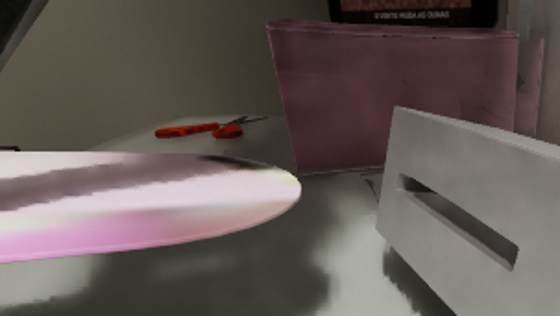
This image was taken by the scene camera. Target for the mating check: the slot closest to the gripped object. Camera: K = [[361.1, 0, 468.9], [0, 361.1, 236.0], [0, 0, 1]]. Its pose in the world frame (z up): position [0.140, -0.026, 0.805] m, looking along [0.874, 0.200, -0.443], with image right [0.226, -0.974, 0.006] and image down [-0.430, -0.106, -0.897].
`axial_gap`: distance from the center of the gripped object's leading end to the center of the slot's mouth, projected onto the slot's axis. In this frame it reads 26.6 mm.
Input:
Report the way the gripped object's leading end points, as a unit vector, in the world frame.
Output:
[0.74, -0.66, -0.14]
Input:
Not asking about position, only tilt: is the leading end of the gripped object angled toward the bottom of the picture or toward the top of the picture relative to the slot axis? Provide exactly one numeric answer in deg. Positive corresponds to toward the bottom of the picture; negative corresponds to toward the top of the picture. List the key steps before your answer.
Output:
Leading end at (298, 182)
30 mm back along its center line: (114, 189)
If it were straight, that would be at (111, 169)
The difference has a component of 20.1 px toward the bottom of the picture
At about 5.79 px/mm, that's 20.1 / 5.79 = 3.5 mm
Its back end leans asin(3.5 / 30) = 7° that way, so its leading end points toward the top of the picture
Answer: -7
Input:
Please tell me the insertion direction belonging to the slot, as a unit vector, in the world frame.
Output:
[0.71, -0.66, -0.25]
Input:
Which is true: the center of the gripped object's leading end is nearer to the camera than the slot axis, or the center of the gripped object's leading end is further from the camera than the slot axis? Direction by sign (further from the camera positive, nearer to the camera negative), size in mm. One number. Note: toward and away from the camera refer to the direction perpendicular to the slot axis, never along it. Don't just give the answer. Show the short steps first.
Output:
Leading end at (298, 182), slot at (443, 210)
Gap along the axis ≈ 26.6 mm
Pushed straight in, it lands at (406, 190)
Its miss has a component of 37.1 px further from the camera
Scale that way ≈ 2.0 px/mm
Offset = 37.1 / 2.0 = 18.6 mm
Answer: 18.6
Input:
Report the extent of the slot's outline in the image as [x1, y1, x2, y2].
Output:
[396, 173, 517, 270]
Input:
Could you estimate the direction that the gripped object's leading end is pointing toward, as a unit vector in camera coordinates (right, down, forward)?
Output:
[0.81, -0.13, 0.57]
